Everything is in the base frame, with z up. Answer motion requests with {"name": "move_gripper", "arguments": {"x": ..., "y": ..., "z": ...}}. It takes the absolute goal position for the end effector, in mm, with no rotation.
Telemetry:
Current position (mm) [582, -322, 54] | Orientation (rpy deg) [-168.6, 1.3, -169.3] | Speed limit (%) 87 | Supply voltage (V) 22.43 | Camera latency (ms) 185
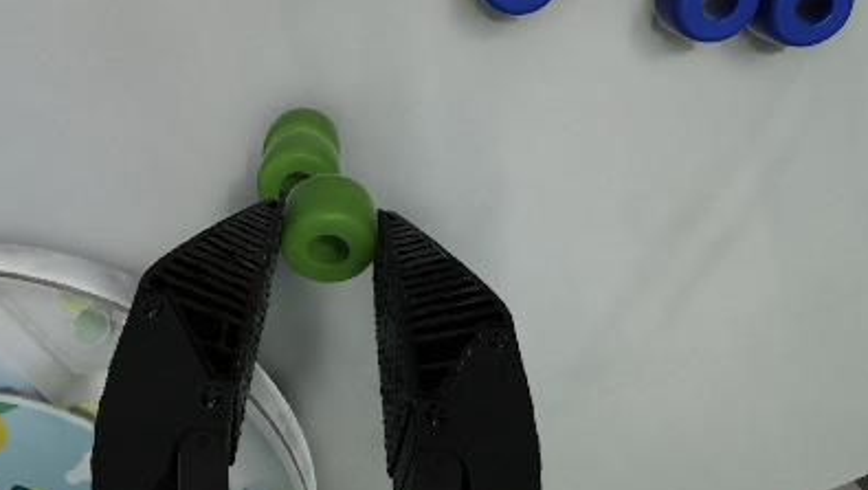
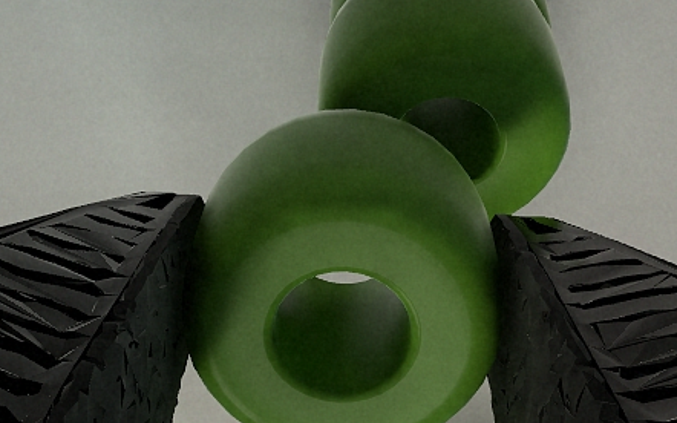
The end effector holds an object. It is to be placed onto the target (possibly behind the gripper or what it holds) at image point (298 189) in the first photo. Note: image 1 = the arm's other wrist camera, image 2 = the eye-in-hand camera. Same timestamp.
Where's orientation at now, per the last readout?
[-168.6, 1.3, -169.3]
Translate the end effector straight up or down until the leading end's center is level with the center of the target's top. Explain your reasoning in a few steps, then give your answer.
Now at [582, -322, 54]
Move by [0, 0, -12]
x: 582 + 0 = 582
y: -322 + 0 = -322
z: 54 - 12 = 42
=> {"name": "move_gripper", "arguments": {"x": 582, "y": -322, "z": 42}}
